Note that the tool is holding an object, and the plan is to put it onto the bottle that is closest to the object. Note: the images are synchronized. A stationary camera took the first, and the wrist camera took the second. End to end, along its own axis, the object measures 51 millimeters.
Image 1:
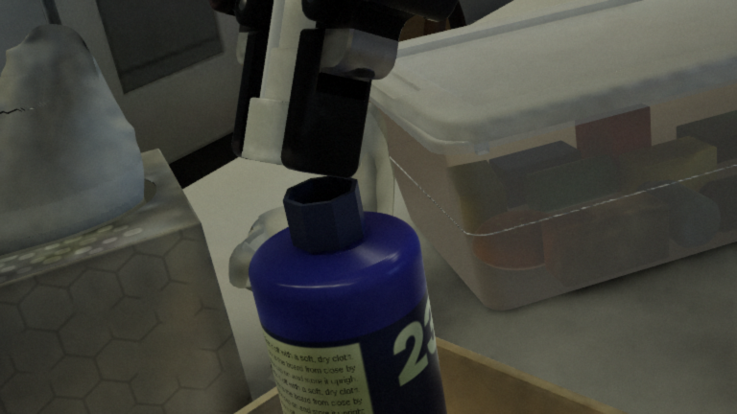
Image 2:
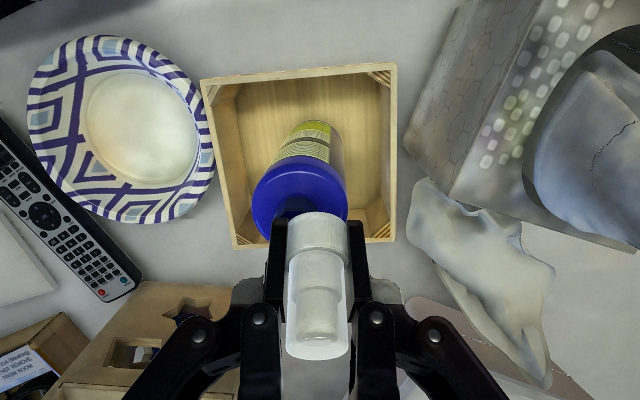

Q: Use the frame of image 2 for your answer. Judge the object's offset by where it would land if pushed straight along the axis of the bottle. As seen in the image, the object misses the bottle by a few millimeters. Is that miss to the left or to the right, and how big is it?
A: To the right, 9.7 mm
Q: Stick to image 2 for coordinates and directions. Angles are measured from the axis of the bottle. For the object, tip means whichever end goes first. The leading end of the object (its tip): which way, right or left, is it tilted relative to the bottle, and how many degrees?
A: Left, 7°
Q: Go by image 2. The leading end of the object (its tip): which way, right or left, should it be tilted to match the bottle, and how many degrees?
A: Right, 7°
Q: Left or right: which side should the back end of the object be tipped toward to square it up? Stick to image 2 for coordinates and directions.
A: Left
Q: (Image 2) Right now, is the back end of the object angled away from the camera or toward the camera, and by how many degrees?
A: Away from the camera, 25 degrees
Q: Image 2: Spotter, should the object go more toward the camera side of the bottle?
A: No
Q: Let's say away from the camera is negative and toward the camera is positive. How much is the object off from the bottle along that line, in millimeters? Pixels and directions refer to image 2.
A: +3.8 mm
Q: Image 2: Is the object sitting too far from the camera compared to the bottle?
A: No
